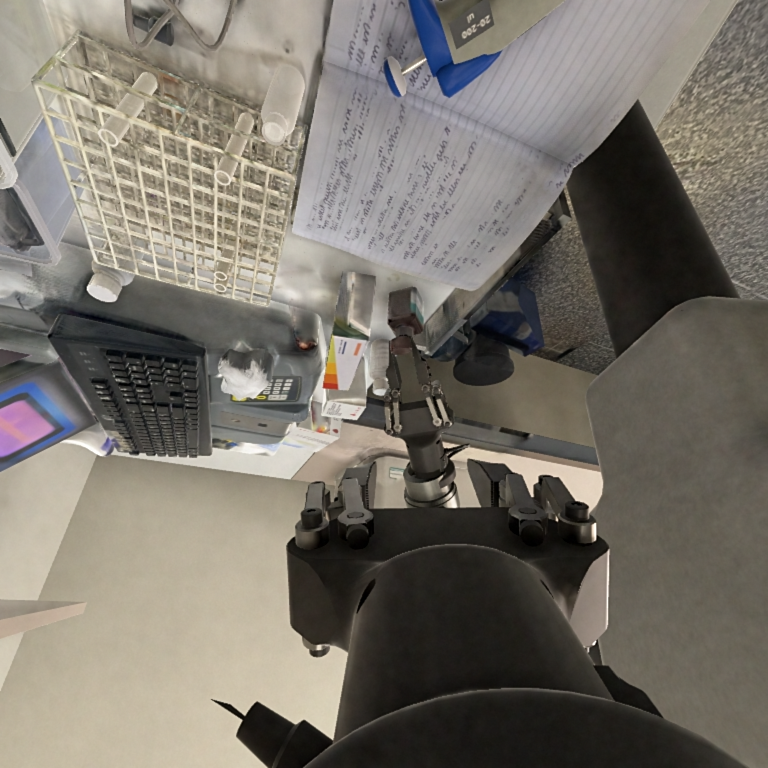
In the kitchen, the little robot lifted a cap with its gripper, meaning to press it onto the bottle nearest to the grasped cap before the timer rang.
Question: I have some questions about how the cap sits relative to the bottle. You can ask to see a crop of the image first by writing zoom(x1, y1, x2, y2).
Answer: zoom(340, 290, 440, 390)
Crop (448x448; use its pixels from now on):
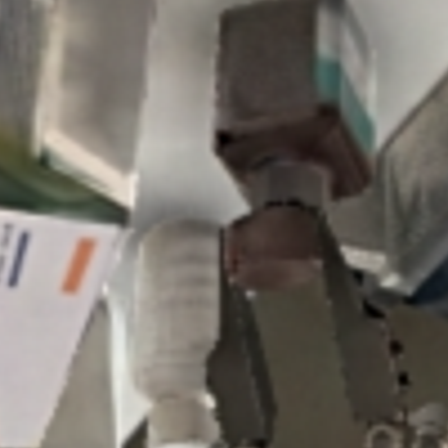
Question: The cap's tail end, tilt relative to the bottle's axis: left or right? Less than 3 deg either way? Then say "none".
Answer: Right
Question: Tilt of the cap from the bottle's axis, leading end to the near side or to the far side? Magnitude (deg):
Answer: 13.2 deg to the near side
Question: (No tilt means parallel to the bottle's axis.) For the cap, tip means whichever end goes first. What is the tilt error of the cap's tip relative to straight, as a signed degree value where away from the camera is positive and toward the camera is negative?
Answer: -13.2°
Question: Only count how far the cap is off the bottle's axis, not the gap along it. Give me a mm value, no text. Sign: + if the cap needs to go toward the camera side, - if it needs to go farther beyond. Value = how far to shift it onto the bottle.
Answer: -3.7
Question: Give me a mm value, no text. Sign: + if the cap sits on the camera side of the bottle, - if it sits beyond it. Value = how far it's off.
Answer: 3.7
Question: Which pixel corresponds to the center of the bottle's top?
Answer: [290, 221]
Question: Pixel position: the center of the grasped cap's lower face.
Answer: [273, 225]
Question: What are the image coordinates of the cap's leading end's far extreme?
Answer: [271, 243]
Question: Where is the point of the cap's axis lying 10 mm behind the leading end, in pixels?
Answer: [276, 259]
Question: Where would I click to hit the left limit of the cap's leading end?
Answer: [223, 229]
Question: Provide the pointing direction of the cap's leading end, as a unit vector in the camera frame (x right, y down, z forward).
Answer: [-0.08, -0.96, 0.26]
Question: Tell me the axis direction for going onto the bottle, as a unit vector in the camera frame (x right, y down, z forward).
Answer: [0.04, -0.88, 0.47]
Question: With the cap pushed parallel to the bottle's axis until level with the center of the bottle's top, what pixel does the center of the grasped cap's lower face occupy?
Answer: [273, 214]
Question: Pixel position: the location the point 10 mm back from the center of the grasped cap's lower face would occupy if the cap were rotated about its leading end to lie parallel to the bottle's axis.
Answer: [272, 255]
